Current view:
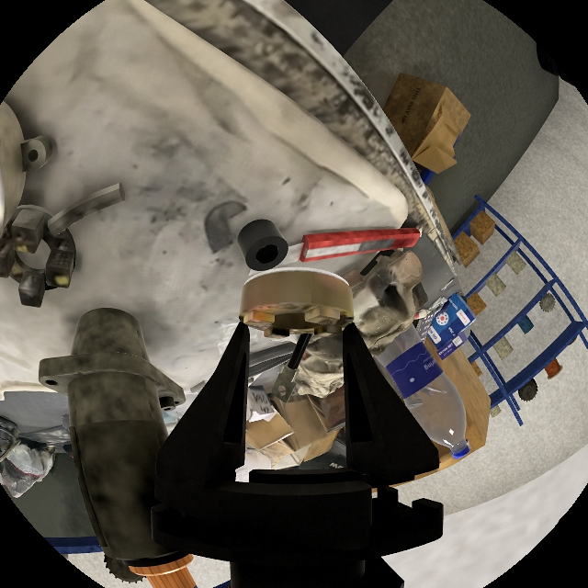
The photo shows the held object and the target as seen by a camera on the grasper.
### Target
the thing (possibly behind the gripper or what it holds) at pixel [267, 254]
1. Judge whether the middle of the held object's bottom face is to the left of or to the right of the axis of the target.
Right
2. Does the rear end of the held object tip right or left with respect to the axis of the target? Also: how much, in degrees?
28 deg left
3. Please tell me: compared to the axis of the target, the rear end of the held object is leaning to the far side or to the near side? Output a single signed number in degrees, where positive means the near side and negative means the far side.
-6
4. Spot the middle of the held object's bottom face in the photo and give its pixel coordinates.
x=296, y=292
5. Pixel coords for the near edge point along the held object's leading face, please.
x=280, y=267
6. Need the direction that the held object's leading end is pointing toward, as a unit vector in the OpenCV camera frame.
[0.01, -0.93, 0.38]
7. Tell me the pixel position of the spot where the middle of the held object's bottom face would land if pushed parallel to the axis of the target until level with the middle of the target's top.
x=273, y=251
